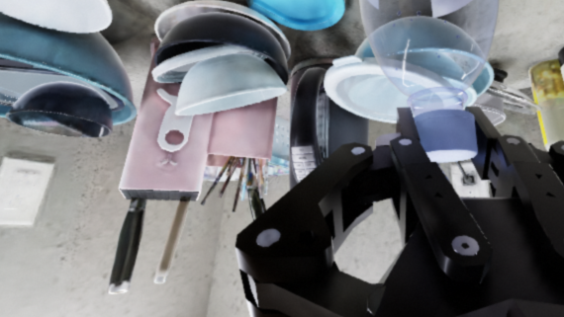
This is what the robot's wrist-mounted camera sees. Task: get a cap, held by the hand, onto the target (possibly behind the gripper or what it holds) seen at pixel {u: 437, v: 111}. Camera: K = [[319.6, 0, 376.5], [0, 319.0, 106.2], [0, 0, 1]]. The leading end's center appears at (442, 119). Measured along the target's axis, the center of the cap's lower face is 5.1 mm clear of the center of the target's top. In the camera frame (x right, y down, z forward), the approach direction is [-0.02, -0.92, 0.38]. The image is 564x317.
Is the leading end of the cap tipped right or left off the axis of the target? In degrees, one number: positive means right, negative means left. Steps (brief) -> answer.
Leading end at (442, 119)
10 mm back along its center line: (444, 139)
If it were straight, that would be at (444, 139)
The difference has a component of 0.4 px left
At about 2.13 px/mm, that's 0.4 / 2.13 = 0.2 mm
Its back end leans asin(0.2 / 10) = 1° that way, so its leading end points right
So: 1
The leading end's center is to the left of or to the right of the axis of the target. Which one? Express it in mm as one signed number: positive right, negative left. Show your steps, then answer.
Leading end at (442, 119), target at (437, 111)
Gap along the axis ≈ 5.1 mm
Pushed straight on, it lands at (441, 109)
Its miss has a component of 3.7 px right
Scale that way ≈ 2.04 px/mm
Offset = 3.7 / 2.04 = 1.8 mm
So: 1.8
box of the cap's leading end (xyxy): [411, 108, 474, 128]
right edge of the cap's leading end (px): (474, 117)
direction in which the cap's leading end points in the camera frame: [-0.01, -0.93, 0.35]
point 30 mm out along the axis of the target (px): (444, 171)
